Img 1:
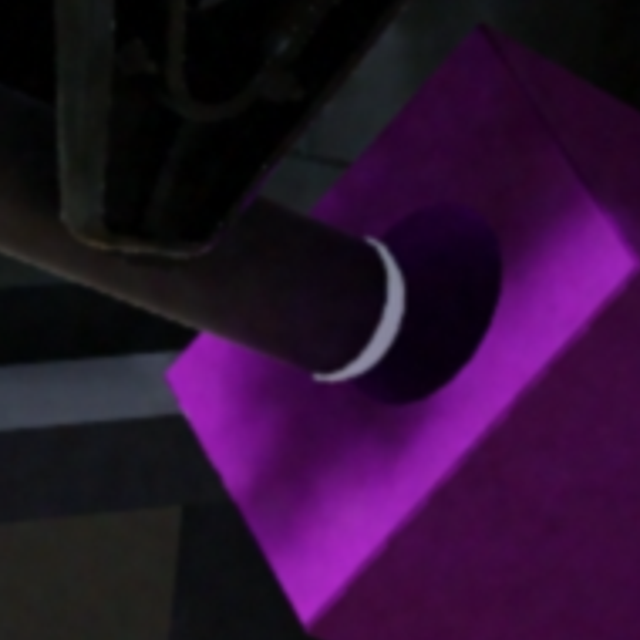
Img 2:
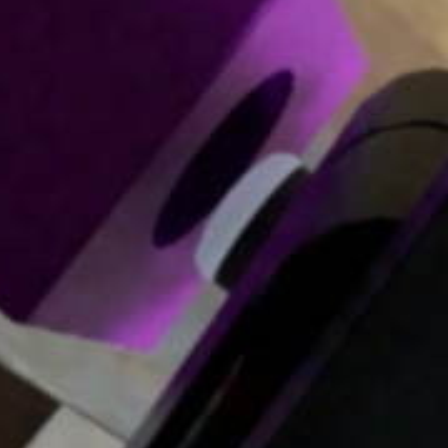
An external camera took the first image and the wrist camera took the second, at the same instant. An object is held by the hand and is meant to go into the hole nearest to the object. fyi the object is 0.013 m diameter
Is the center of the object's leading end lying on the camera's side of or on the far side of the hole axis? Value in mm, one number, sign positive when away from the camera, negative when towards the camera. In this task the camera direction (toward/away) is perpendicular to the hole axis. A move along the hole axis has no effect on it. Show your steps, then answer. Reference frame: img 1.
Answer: Img 1: leading end at [365, 317], hole at [420, 303]
Img 2: leading end at [227, 199], hole at [225, 158]
Let g be the gap along the axis, d the offset away from img 1's camera, and s the offset downward in img 1
s ≈ 3.3 mm
In img 1 it looks 3.7 mm out along the axis: 0.75 g + 0.66 d = 3.7
In img 2 it looks 2.6 mm across the axis (down is positive): 0.93 d - 0.36 s = 2.6
Solving: g = 1.3 mm, d = 4.1 mm
Final answer: 4.1
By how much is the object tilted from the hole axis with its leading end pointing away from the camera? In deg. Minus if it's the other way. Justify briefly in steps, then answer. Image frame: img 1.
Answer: If it were straight, the object would be seen about 49° from end-on
It's seen about 50° from end-on
Its tail end leans 50 - 49 = 1° away from the camera, so its leading end points towards the camera
Final answer: -1
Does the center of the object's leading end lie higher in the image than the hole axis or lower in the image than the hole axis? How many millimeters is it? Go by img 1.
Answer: Lower, 3.3 mm
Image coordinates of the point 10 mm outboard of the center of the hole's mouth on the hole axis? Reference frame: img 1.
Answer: [343, 264]
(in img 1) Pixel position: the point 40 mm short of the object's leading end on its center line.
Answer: [23, 177]
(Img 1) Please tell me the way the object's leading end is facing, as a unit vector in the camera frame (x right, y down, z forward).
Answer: [0.70, 0.28, 0.66]
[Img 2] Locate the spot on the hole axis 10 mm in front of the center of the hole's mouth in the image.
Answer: [316, 229]
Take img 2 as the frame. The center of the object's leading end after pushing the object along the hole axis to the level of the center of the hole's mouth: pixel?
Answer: [216, 190]
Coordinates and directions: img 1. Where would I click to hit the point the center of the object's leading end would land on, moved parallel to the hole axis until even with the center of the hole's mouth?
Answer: [375, 322]
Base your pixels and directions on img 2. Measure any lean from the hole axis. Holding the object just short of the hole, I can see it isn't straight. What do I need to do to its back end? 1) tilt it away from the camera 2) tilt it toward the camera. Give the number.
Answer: 2
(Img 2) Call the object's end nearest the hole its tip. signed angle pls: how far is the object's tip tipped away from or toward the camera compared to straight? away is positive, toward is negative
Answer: -4°
